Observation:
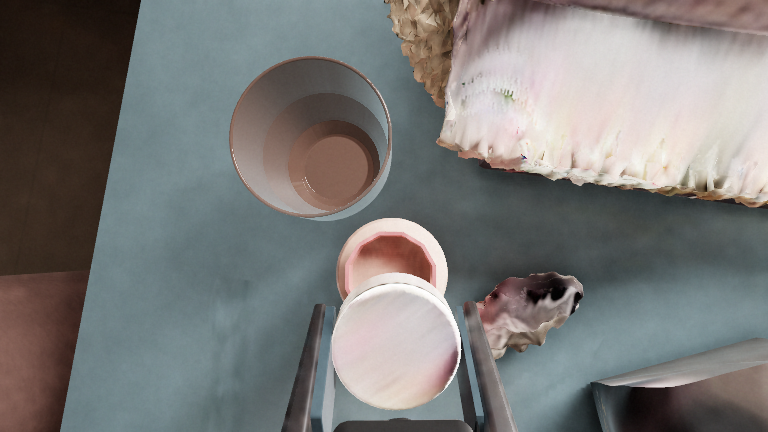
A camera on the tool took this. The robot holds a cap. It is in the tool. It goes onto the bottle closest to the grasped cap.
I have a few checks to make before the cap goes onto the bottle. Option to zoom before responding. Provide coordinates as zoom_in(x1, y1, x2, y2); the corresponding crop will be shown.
zoom_in(220, 82, 570, 432)
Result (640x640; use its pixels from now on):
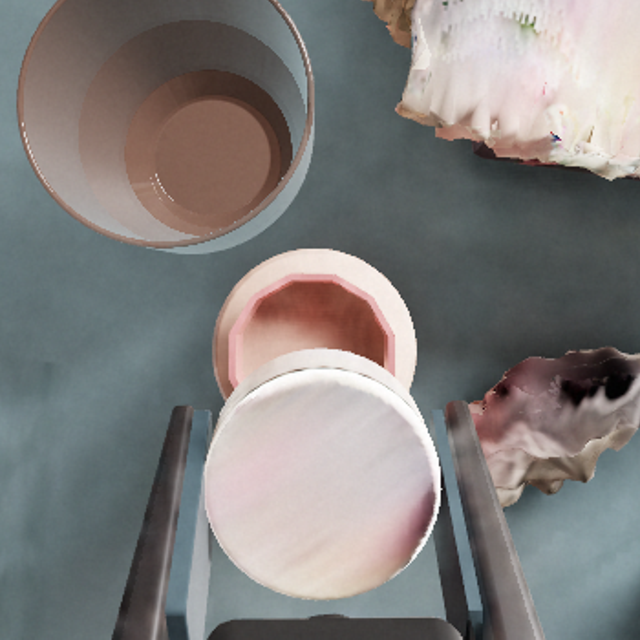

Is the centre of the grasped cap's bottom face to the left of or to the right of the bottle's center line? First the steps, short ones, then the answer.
Leading end at (320, 451), bottle at (312, 356)
Gap along the axis ≈ 11.2 mm
Pushed straight on, it lands at (320, 442)
Its miss has a component of 8.5 px right
Scale that way ≈ 4.87 px/mm
Offset = 8.5 / 4.87 = 1.7 mm
Answer: Right

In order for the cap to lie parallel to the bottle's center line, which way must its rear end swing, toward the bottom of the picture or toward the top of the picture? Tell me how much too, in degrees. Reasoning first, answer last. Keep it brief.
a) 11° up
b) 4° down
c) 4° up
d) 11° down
Leading end at (320, 451)
10 mm back along its center line: (321, 470)
If it were straight, that would be at (319, 460)
The difference has a component of 10.9 px toward the bottom of the picture
At about 5.61 px/mm, that's 10.9 / 5.61 = 1.9 mm
Its rear end leans asin(1.9 / 10) = 11° that way, so its leading end points toward the top of the picture
Answer: a

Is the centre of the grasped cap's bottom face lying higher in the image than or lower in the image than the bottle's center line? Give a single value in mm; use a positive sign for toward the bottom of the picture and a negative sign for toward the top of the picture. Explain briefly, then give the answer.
Leading end at (320, 451), bottle at (312, 356)
Gap along the axis ≈ 11.2 mm
Pushed straight on, it lands at (320, 442)
Its miss has a component of 85.7 px toward the bottom of the picture
Scale that way ≈ 4.92 px/mm
Offset = 85.7 / 4.92 = 17.4 mm
Answer: 17.4
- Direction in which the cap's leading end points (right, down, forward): [0.00, -0.13, 0.99]
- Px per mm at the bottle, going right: 4.9
